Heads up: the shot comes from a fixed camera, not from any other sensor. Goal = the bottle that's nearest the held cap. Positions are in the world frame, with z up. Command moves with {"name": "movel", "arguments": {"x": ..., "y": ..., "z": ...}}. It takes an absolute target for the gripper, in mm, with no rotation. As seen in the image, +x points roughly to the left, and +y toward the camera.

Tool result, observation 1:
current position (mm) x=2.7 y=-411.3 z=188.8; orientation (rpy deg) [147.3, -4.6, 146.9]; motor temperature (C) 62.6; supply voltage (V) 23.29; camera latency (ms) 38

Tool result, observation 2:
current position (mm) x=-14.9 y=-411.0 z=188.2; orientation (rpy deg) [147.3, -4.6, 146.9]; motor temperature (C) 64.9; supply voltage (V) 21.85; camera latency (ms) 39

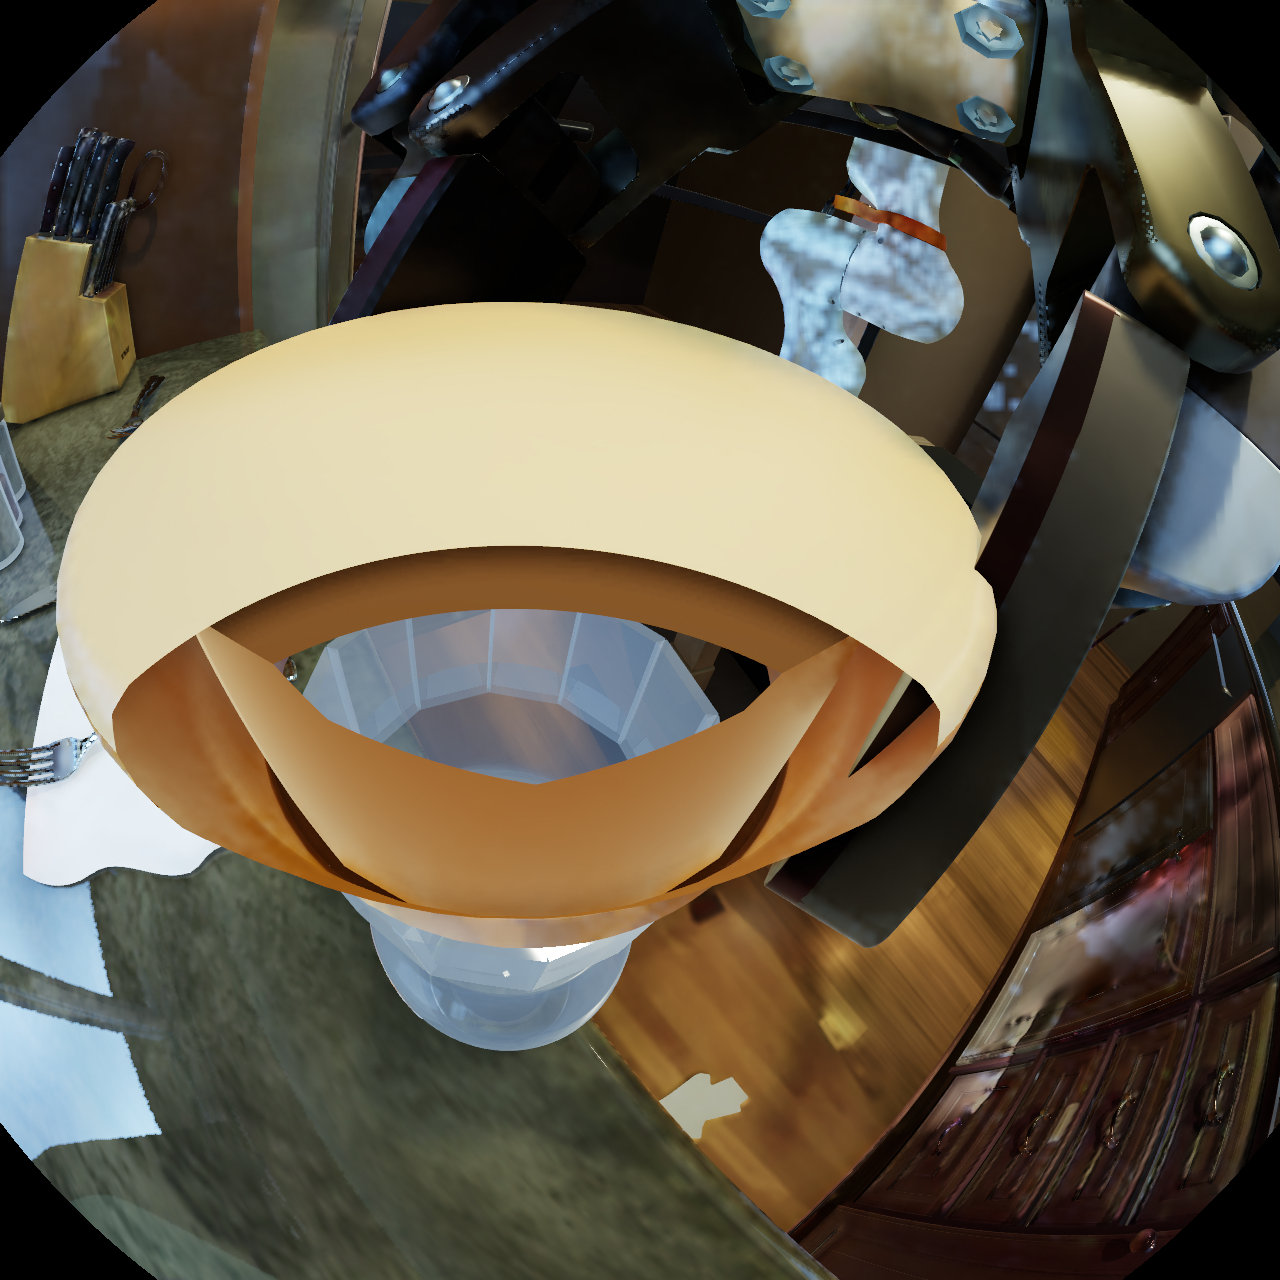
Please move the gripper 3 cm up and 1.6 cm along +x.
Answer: {"name": "movel", "arguments": {"x": 1.1, "y": -411.0, "z": 218.2}}
